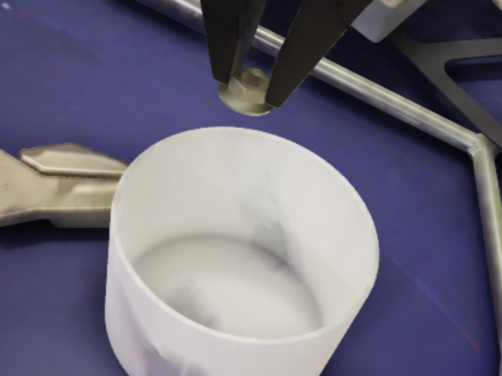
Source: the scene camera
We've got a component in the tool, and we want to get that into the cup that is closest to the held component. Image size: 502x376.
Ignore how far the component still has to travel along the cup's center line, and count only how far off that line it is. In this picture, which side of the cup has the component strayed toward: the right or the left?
It has strayed toward the left.

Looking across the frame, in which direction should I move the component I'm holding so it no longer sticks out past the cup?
To the right.

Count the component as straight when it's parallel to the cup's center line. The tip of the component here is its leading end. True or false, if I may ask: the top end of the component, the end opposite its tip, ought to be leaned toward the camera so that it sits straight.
True

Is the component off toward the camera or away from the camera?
away from the camera
